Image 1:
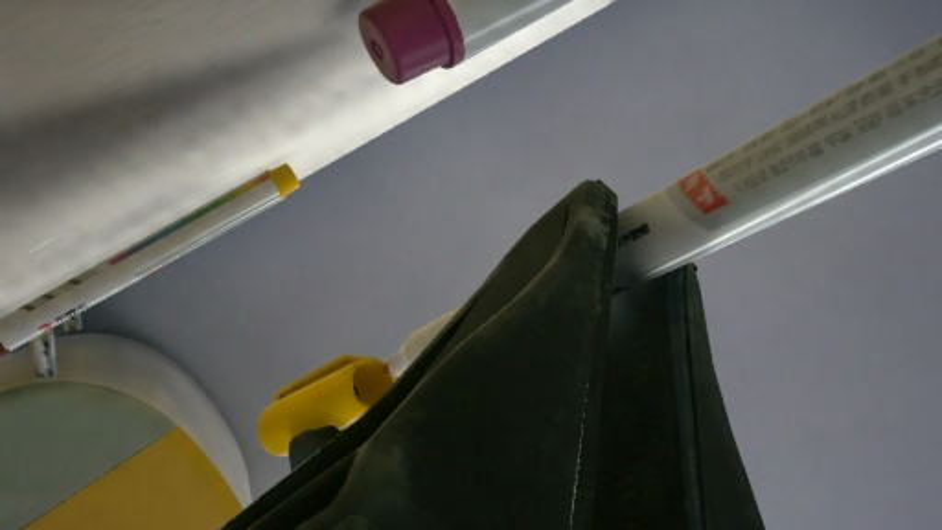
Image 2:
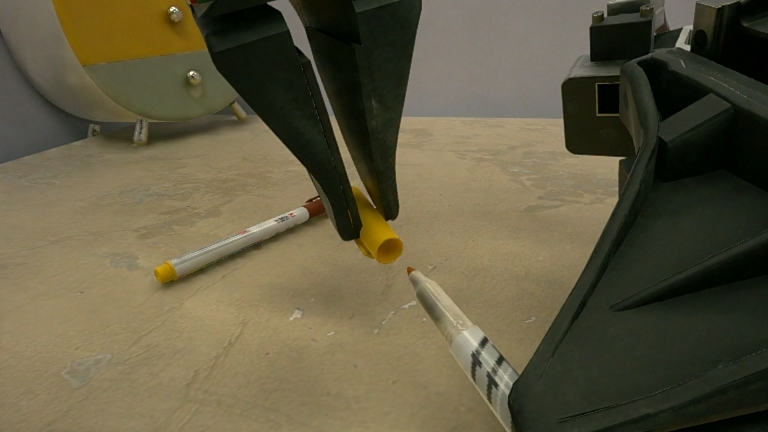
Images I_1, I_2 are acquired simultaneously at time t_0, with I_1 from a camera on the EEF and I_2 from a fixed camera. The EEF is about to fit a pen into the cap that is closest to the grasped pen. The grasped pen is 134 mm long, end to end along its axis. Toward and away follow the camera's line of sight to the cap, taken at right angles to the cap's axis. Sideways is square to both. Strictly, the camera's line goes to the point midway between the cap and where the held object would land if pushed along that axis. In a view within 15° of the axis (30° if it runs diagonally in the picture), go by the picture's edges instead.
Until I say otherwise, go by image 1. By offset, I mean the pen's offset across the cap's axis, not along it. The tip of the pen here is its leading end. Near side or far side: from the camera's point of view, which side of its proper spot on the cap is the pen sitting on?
Near side
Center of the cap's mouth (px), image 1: (373, 383)
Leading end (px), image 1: (384, 372)
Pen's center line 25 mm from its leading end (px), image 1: (461, 333)
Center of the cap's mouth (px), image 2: (389, 250)
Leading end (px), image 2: (408, 267)
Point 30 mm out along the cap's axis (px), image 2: (432, 307)
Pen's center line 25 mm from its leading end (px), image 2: (447, 317)
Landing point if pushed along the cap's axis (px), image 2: (396, 252)
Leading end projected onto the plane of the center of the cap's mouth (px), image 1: (359, 384)
